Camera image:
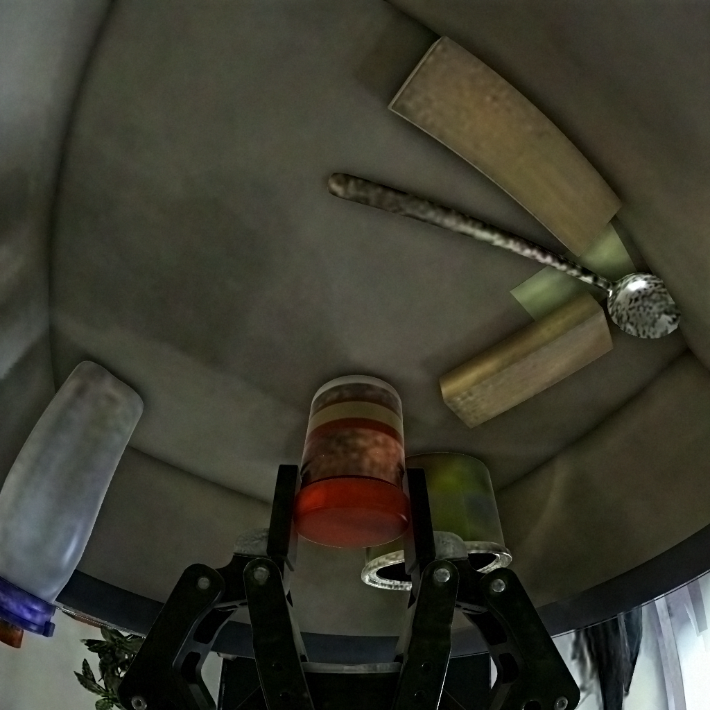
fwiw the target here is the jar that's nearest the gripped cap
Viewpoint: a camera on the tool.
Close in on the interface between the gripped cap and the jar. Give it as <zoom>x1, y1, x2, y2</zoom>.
<zoom>270, 420, 480, 630</zoom>
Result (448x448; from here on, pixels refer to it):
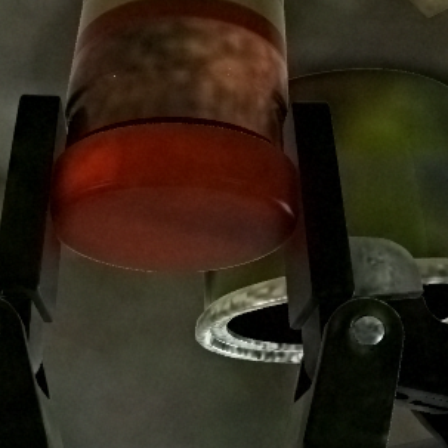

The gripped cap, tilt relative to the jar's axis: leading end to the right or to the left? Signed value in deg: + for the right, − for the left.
+0.1

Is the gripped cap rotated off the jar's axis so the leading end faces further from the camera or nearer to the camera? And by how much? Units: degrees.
Further, 1.1°

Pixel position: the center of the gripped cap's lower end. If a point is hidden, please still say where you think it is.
(174, 182)

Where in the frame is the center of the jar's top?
(173, 171)

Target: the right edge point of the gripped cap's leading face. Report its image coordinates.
(296, 181)

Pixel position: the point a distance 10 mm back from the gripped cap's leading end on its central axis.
(173, 233)

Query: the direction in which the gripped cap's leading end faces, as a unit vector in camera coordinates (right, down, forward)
[0.01, -0.63, 0.77]

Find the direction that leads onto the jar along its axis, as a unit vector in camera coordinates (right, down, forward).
[0.01, -0.65, 0.76]

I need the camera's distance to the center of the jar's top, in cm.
13.8 cm

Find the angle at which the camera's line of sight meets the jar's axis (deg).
64.0°

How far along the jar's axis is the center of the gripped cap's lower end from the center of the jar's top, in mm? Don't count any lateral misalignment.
2.5 mm

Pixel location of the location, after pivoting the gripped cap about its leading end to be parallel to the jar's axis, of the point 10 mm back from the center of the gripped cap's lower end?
(173, 233)

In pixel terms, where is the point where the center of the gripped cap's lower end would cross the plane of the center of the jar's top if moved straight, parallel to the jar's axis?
(174, 169)
